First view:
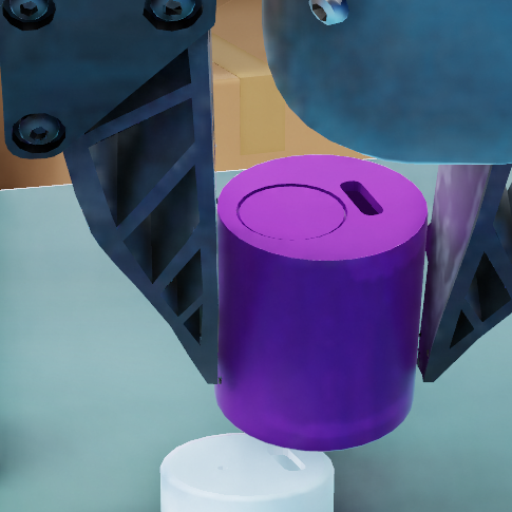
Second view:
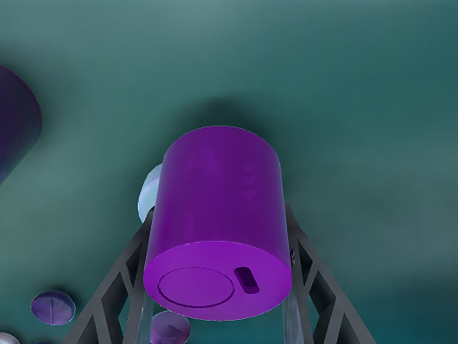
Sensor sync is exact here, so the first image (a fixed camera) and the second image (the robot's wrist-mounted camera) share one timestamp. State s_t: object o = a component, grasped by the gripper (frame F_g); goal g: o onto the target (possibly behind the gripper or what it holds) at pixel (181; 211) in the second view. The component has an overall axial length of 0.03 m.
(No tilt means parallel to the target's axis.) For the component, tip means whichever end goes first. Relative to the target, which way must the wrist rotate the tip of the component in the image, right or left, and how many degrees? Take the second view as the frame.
Right, 2.0 degrees
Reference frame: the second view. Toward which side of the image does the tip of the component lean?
Left
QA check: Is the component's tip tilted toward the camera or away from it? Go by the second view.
The tip is tilted 14.1° toward the camera.
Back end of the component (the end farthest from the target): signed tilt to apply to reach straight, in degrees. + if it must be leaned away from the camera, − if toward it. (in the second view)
-14.1°
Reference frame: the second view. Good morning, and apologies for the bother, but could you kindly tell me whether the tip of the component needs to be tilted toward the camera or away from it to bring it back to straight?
Away
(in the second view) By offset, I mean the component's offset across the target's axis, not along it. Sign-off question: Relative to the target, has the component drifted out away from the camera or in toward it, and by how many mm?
In toward the camera, 16 mm
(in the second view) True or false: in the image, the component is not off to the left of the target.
True
